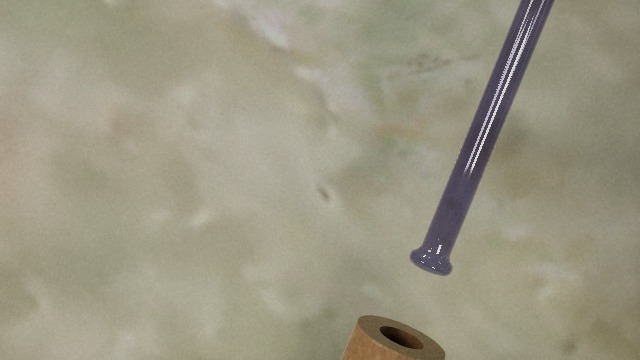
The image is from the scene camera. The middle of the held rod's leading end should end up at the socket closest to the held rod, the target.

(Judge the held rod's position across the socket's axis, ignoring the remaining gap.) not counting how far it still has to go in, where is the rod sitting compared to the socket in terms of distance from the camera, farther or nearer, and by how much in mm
nearer, 5 mm

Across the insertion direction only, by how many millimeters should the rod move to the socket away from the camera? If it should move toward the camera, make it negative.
+5 mm

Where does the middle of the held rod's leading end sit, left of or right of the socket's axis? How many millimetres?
0 mm

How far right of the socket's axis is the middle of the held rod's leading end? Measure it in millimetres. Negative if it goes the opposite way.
0

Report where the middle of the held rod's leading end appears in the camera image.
(428, 269)

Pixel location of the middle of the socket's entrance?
(401, 337)

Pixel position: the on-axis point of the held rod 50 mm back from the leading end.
(513, 59)

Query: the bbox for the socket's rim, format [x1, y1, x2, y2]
[379, 326, 423, 349]

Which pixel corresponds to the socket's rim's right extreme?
(423, 347)

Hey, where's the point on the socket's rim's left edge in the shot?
(379, 328)

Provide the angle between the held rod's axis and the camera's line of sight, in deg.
77.5°

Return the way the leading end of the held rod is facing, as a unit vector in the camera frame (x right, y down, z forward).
[-0.35, 0.92, 0.17]

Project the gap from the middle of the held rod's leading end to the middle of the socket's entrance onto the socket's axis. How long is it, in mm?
19 mm

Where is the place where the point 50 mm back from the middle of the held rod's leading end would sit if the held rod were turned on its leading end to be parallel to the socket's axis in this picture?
(515, 60)

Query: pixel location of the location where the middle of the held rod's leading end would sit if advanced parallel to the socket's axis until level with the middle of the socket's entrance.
(397, 342)
